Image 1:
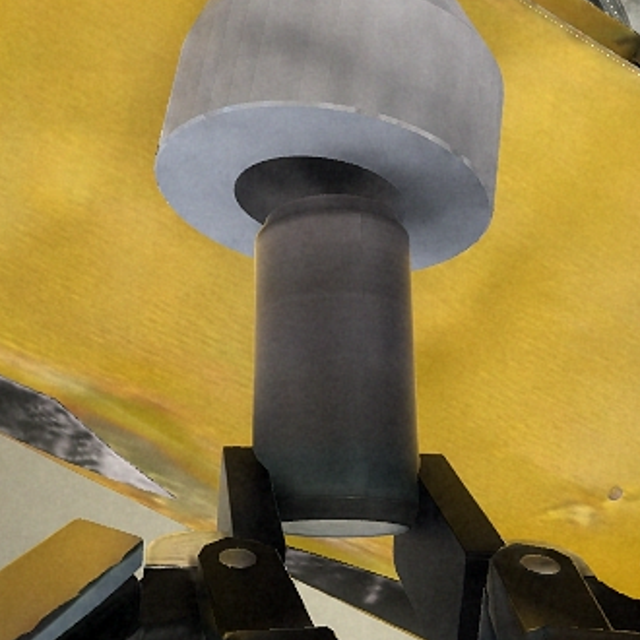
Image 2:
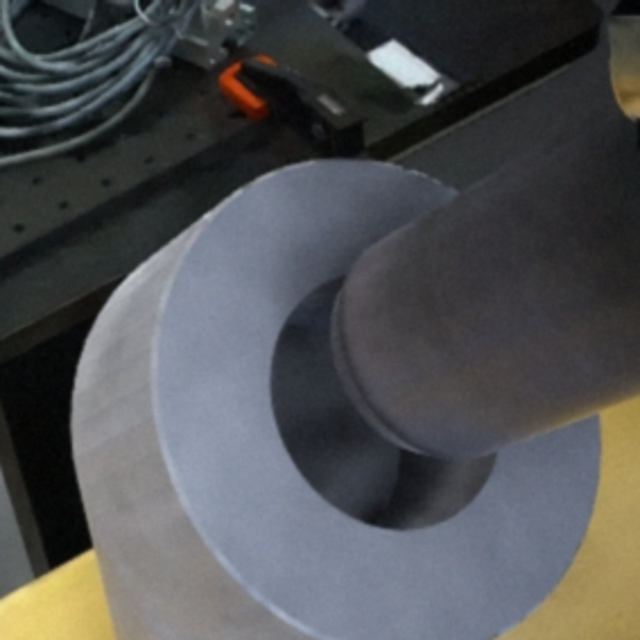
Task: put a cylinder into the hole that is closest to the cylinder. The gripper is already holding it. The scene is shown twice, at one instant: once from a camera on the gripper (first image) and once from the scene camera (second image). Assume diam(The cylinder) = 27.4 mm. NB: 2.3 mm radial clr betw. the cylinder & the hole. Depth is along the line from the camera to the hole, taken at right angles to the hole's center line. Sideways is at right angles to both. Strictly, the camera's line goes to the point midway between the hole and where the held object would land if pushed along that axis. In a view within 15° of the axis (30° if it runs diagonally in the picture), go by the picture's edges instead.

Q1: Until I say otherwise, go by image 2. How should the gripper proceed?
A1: Tilt the cylinder's rear end 9.4 deg nearer to the camera, pivoting on its leading end. Move the cylinder 3.4 mm toward the bottom of the picture. Then guide it straight in.
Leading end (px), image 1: (331, 223)
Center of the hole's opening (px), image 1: (319, 203)
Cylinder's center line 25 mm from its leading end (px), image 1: (333, 356)
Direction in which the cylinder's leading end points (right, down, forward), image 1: [0.02, -0.94, 0.33]
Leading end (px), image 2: (410, 358)
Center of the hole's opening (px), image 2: (388, 399)
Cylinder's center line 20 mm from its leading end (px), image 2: (542, 294)
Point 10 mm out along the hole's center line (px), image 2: (439, 377)
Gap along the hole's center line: 5.0 mm
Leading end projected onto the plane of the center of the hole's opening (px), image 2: (385, 369)
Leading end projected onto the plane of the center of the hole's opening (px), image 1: (335, 198)
